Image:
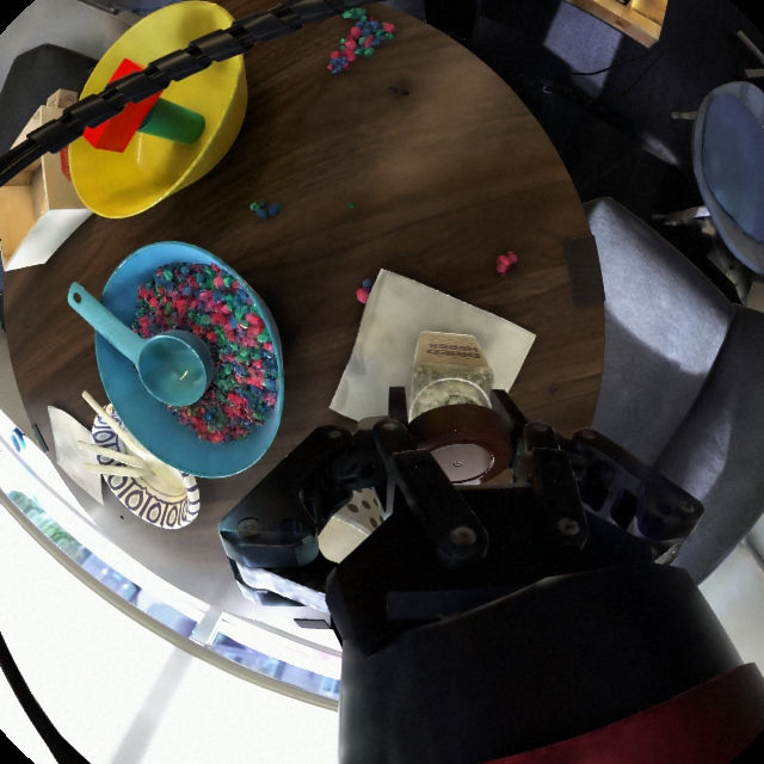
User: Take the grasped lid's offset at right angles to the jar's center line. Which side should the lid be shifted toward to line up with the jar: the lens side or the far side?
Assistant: the far side
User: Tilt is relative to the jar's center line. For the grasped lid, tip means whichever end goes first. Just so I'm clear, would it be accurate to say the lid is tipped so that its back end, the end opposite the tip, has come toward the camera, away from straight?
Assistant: No
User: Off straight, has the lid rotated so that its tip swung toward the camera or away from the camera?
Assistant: Toward the camera
